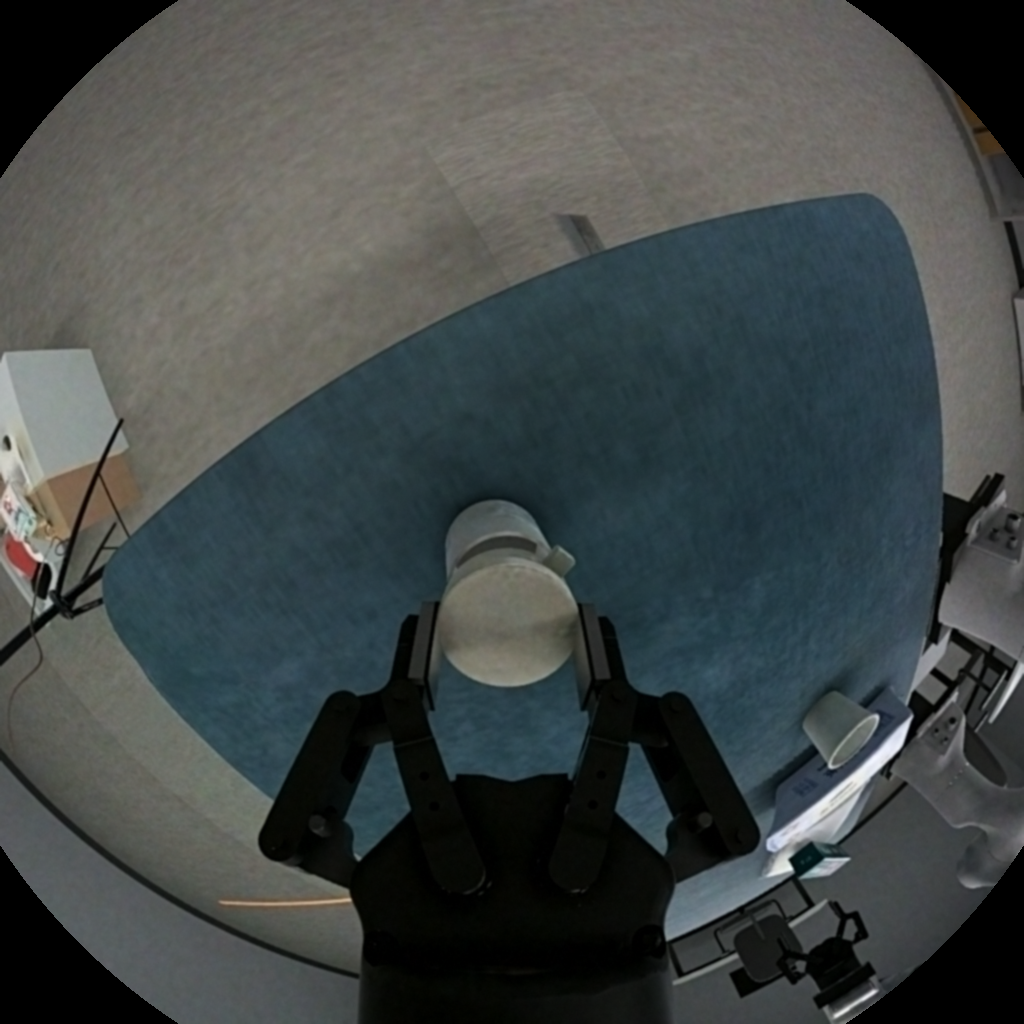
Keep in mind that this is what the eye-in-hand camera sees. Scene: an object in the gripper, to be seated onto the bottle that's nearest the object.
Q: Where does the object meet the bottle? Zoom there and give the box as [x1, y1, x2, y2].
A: [360, 470, 610, 720]
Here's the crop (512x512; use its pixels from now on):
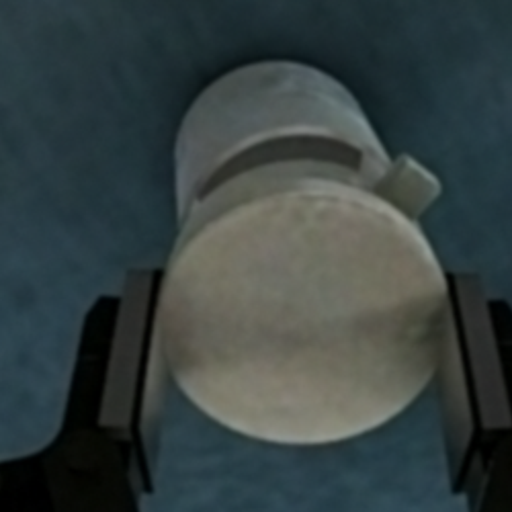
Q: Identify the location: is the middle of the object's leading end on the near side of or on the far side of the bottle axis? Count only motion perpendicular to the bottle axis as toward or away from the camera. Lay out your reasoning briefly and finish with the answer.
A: Leading end at (301, 282), bottle at (297, 236)
Gap along the axis ≈ 6.0 mm
Pushed straight on, it lands at (297, 267)
Its miss has a component of 30.5 px to the far side
Scale that way ≈ 4.17 px/mm
Offset = 30.5 / 4.17 = 7.3 mm
=> Far side
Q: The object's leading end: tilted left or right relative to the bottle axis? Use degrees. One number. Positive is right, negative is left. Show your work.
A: Leading end at (301, 282)
10 mm back along its center line: (302, 306)
If it were straight, that would be at (308, 308)
The difference has a component of 5.1 px left
At about 5.19 px/mm, that's 5.1 / 5.19 = 1.0 mm
Its rear end leans asin(1.0 / 10) = 6° that way, so its leading end points right
=> 6
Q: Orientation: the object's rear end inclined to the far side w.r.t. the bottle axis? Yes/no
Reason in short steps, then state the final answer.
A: Leading end at (301, 282)
10 mm back along its center line: (302, 306)
If it were straight, that would be at (308, 308)
The difference has a component of 3.6 px to the near side
At about 4.29 px/mm, that's 3.6 / 4.29 = 0.8 mm
Its rear end leans asin(0.8 / 10) = 5° that way, so its leading end points to the far side
=> No
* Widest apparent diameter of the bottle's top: 235 px
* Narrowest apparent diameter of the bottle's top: 205 px
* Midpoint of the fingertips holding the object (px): (302, 316)
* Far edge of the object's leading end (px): (330, 386)
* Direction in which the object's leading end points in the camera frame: [-0.03, -0.25, 0.97]
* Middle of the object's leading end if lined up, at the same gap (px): (301, 250)
